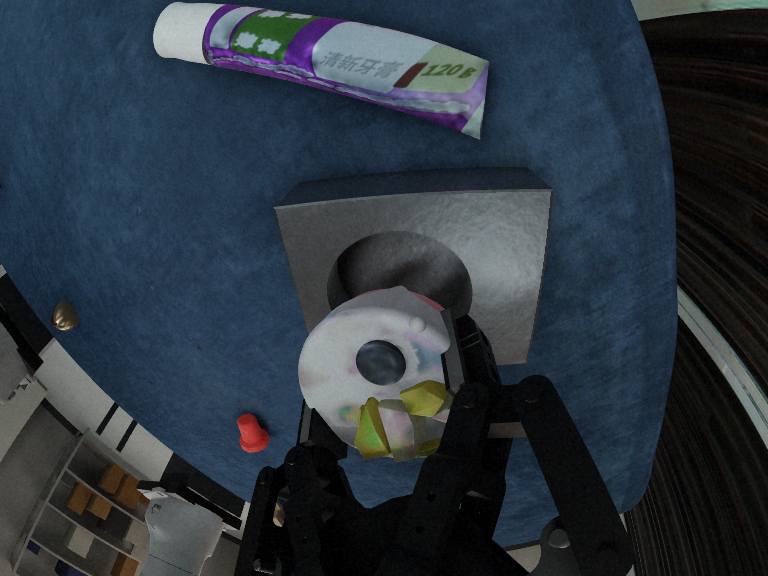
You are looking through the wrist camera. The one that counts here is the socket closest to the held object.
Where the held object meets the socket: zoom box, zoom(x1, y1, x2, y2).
zoom(220, 100, 590, 470)
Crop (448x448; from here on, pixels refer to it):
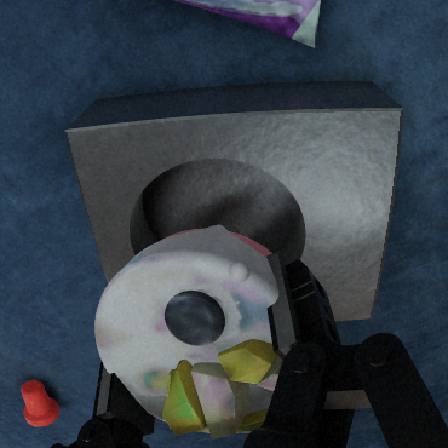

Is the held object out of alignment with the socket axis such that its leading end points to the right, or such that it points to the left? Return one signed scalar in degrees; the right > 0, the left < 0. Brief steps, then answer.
Leading end at (213, 312)
30 mm back along its center line: (192, 358)
If it were straight, that would be at (207, 376)
The difference has a component of 16.9 px to the left
At about 3.13 px/mm, that's 16.9 / 3.13 = 5.4 mm
Its tail end leans asin(5.4 / 30) = 10° that way, so its leading end points to the right
So: 10

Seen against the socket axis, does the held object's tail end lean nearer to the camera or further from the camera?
Nearer

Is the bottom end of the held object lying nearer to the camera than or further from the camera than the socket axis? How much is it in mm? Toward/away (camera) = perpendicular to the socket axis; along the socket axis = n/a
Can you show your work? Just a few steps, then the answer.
Leading end at (213, 312), socket at (216, 240)
Gap along the axis ≈ 25.6 mm
Pushed straight in, it lands at (216, 270)
Its miss has a component of 29.5 px further from the camera
Scale that way ≈ 1.93 px/mm
Offset = 29.5 / 1.93 = 15.3 mm
So: 15.3 mm further
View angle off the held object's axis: 32°
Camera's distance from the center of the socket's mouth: 16.8 cm
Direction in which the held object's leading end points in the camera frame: [0.25, -0.30, 0.92]
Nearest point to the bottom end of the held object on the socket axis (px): (213, 281)
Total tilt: 18°
